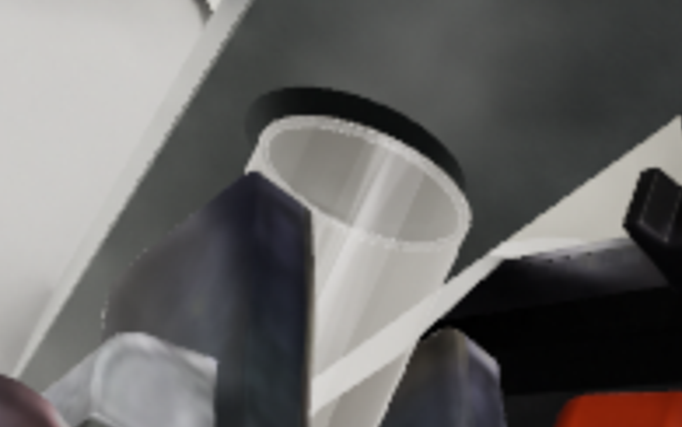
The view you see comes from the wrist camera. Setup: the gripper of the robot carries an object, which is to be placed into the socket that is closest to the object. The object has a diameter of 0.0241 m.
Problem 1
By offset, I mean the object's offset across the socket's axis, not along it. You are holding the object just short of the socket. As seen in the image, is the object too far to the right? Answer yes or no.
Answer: Yes

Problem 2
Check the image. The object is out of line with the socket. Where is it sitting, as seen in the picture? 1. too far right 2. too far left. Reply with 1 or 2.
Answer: 1

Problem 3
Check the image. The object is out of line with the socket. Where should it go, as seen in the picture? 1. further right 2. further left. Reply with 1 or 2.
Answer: 2

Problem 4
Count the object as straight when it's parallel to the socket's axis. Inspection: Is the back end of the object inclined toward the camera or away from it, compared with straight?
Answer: The back end is inclined 3° away from the camera.

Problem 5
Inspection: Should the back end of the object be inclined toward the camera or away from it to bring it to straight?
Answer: The back end should be inclined 3° toward the camera.

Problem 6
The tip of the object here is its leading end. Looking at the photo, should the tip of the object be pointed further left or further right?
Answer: It should be pointed further left.

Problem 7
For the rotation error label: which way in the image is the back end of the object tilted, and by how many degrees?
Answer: Left, 3°

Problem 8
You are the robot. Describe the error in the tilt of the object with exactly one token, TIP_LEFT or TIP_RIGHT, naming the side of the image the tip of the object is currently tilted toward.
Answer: TIP_RIGHT

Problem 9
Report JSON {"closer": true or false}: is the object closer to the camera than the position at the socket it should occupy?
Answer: {"closer": true}
